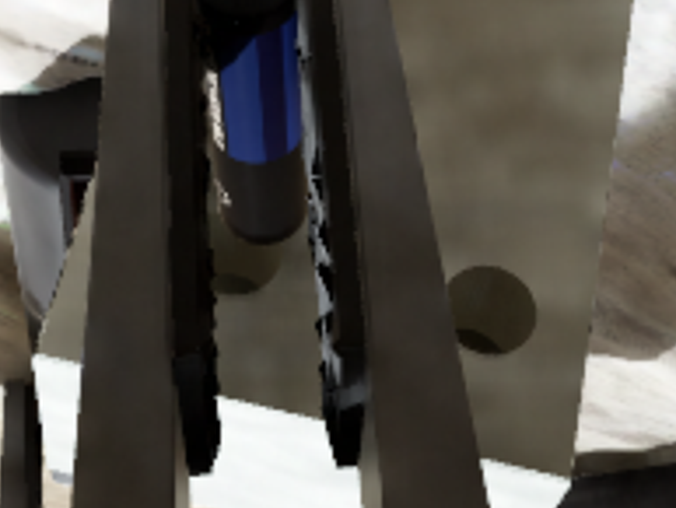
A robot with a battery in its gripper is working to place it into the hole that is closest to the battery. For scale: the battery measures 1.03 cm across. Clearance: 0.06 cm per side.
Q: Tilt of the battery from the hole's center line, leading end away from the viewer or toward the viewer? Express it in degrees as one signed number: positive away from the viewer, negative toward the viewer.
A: -3
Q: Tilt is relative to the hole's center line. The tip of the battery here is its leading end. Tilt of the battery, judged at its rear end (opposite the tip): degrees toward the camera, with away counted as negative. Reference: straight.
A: -3°
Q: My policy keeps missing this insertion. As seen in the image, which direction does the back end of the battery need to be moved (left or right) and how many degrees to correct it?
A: Right, 6 degrees
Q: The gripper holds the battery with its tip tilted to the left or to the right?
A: The tip is tilted to the right.
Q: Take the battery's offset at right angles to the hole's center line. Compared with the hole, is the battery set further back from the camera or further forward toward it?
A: Further back
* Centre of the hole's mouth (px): (234, 250)
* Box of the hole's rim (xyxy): [185, 208, 282, 295]
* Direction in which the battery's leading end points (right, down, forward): [0.03, 0.58, 0.81]
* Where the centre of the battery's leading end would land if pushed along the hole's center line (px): (260, 237)
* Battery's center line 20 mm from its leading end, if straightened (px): (275, 122)
